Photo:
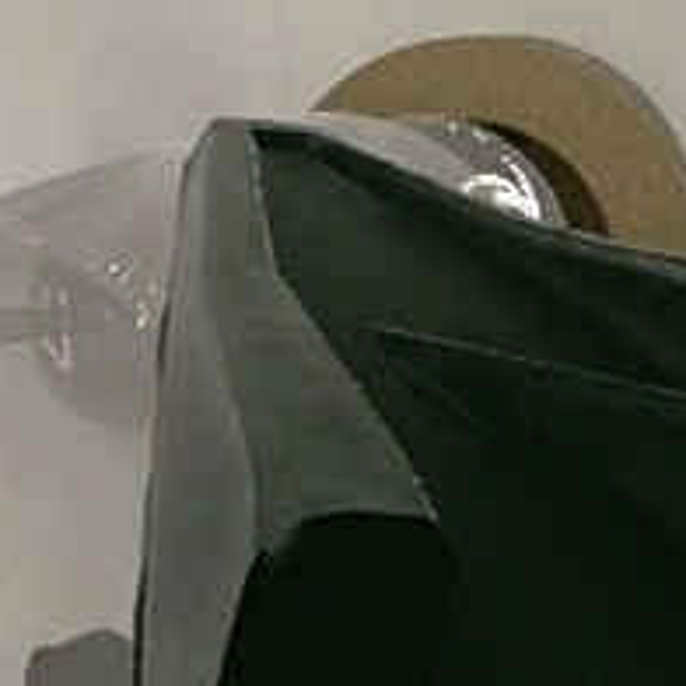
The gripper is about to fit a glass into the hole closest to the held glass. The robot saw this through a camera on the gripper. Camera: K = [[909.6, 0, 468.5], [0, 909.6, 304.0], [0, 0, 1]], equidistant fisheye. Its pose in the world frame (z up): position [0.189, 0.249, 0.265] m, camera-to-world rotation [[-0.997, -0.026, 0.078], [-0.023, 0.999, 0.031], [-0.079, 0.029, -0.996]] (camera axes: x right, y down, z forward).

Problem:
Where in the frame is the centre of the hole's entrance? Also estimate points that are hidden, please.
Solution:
(469, 265)
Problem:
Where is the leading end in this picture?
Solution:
(431, 257)
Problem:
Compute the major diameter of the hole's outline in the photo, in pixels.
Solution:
288
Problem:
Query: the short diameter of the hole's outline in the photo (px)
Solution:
269
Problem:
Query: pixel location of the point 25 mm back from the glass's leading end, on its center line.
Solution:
(386, 295)
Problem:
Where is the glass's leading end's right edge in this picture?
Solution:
(572, 267)
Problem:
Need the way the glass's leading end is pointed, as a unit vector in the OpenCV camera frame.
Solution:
[0.27, -0.30, 0.91]
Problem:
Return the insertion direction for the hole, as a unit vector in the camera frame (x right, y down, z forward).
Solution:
[0.25, -0.29, 0.92]
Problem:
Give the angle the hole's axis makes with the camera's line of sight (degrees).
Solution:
21
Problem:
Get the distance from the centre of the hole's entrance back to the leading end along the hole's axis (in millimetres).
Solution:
2.6
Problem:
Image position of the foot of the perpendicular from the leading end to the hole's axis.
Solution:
(465, 268)
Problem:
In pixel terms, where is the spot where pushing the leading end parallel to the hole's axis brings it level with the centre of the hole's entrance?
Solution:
(435, 254)
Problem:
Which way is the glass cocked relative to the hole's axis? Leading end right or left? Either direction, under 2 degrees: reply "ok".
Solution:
ok
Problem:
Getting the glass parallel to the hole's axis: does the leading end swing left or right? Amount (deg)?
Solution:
1 degree left
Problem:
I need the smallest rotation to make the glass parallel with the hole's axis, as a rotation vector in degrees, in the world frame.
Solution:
[1, -1, 0]
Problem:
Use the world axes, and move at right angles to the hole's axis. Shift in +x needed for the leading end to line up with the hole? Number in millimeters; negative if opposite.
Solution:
-6.8
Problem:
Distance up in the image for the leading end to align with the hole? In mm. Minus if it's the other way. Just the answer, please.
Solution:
-1.8
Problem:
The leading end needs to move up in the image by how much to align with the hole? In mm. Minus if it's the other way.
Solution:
-1.8
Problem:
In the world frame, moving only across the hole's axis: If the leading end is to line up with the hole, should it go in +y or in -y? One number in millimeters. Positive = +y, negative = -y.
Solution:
2.0
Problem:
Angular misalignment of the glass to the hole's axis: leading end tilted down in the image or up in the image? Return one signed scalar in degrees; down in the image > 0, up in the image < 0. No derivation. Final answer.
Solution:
-1
